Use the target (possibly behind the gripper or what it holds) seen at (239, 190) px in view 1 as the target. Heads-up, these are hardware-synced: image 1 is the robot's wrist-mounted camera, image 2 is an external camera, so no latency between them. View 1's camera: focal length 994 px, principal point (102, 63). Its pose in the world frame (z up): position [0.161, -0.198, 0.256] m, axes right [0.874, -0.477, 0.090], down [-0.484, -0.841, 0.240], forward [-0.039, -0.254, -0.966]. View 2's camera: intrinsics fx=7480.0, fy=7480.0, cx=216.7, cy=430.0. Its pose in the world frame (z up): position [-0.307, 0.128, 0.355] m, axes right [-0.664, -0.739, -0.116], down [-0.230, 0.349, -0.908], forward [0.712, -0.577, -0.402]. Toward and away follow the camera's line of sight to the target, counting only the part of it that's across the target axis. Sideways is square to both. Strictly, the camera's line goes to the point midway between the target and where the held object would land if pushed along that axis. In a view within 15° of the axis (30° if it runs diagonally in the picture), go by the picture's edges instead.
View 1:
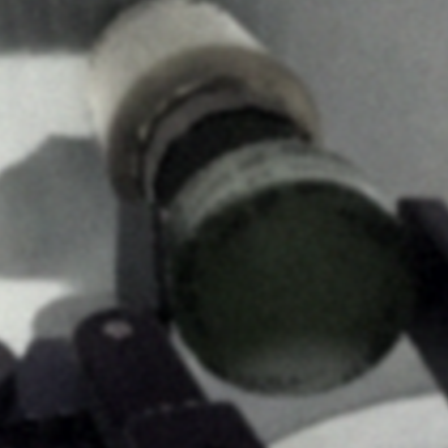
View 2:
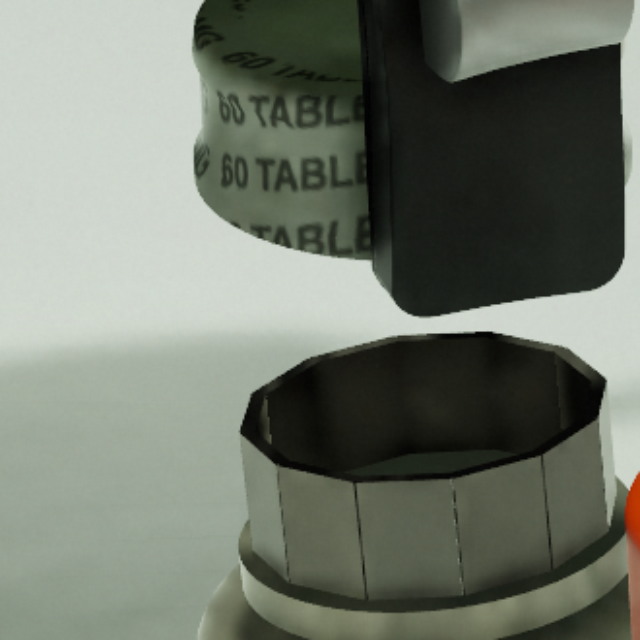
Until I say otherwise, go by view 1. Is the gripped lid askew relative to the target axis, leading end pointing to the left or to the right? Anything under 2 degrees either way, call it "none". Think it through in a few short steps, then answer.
Leading end at (277, 248)
10 mm back along its center line: (288, 278)
If it were straight, that would be at (293, 275)
The difference has a component of 6.0 px to the left
At about 6.31 px/mm, that's 6.0 / 6.31 = 1.0 mm
Its tail end leans asin(1.0 / 10) = 6° that way, so its leading end points to the right
So: right

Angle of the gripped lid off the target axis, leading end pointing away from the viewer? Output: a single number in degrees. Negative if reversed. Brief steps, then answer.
Leading end at (277, 248)
10 mm back along its center line: (288, 278)
If it were straight, that would be at (293, 275)
The difference has a component of 0.9 px away from the viewer
At about 5.62 px/mm, that's 0.9 / 5.62 = 0.2 mm
Its tail end leans asin(0.2 / 10) = 1° that way, so its leading end points toward the viewer
So: -1

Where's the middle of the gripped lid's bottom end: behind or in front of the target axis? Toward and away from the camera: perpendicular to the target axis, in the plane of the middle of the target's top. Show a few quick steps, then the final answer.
View 1: leading end at (277, 248), target at (239, 190)
View 2: leading end at (413, 166), target at (422, 403)
Let g be the gap along the axis, d the offset away from view 1's camera, and s the offset to the right in view 1
s ≈ 0.2 mm
In view 1 it looks 11.6 mm out along the axis: 0.42 g + 0.91 d = 11.6
In view 2 it looks 21.3 mm out along the axis: 0.92 g + 0.28 d + 0.29 s = 21.3
Solving: g = 22.3 mm, d = 2.4 mm
So: behind

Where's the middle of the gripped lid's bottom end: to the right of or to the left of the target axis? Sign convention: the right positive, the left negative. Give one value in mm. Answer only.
0.2
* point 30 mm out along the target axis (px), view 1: (281, 257)
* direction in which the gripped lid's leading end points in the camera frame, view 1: [-0.02, -0.30, 0.95]
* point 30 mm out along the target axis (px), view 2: (387, 97)
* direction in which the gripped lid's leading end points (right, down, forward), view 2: [0.04, 0.89, 0.46]
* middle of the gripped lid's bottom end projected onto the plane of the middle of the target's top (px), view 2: (439, 393)
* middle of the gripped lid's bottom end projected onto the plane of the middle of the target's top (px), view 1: (246, 199)
